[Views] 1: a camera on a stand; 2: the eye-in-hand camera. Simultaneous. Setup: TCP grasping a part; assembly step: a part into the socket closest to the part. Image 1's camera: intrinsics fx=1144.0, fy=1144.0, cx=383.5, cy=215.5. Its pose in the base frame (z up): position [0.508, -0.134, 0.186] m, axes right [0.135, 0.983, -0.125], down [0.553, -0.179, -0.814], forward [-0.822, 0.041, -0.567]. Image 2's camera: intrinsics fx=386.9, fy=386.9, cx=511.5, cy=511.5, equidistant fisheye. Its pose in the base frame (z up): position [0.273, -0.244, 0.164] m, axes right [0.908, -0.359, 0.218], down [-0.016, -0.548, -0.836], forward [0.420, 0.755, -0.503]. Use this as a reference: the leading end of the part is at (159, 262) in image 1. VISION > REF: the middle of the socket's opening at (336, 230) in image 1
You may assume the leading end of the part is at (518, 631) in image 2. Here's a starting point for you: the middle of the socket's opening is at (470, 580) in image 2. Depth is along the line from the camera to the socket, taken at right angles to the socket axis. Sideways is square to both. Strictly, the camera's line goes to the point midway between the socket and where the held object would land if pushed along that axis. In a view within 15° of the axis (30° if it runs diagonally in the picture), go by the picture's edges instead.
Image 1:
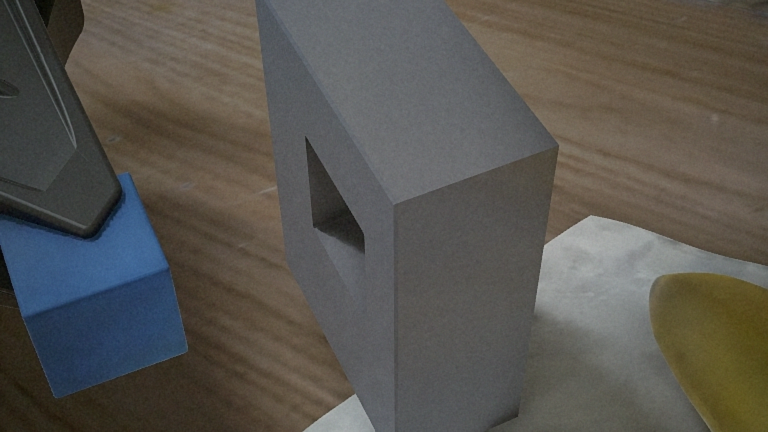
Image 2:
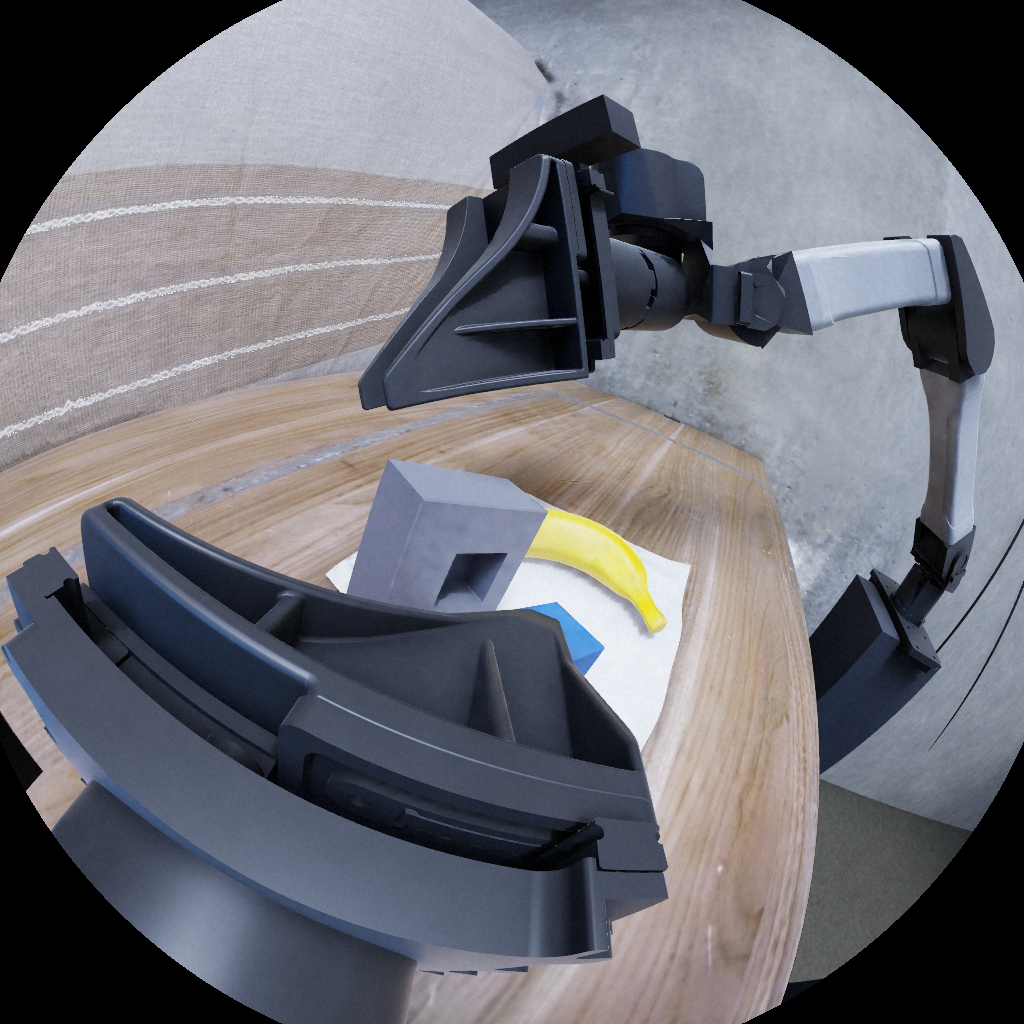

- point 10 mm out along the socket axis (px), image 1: (289, 247)
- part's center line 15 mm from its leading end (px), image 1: (80, 288)
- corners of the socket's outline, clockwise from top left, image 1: (304, 134), (364, 234), (367, 324), (313, 227)
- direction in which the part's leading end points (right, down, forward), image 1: [0.91, -0.31, 0.27]
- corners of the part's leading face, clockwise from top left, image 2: (507, 609), (557, 600), (527, 649), (478, 663)
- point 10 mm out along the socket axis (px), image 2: (484, 596)
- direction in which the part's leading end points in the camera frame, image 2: [-0.60, -0.51, 0.62]
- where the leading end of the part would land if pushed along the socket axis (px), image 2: (466, 573)
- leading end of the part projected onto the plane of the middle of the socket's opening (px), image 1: (327, 202)
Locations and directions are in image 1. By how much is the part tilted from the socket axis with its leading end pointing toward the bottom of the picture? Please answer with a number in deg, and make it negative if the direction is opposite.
1
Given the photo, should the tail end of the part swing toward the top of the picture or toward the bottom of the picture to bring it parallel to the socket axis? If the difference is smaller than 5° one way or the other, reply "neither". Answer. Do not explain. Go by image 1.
neither
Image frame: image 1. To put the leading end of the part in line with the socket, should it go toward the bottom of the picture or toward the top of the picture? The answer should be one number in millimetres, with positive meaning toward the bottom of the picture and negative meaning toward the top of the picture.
5.6
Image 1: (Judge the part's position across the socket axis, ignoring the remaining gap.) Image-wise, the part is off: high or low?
High
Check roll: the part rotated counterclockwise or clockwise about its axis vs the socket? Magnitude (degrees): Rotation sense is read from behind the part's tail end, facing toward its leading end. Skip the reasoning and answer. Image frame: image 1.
0°
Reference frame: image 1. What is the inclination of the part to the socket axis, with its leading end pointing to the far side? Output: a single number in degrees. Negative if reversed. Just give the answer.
0
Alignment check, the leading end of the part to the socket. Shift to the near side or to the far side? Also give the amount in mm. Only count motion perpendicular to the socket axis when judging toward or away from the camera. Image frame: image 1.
0.6 mm to the far side
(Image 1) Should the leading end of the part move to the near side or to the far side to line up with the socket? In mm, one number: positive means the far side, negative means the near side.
0.6
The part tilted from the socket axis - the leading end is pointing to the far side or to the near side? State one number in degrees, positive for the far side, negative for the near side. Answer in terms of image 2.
1
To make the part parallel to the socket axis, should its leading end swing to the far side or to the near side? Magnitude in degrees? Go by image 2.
1° to the near side
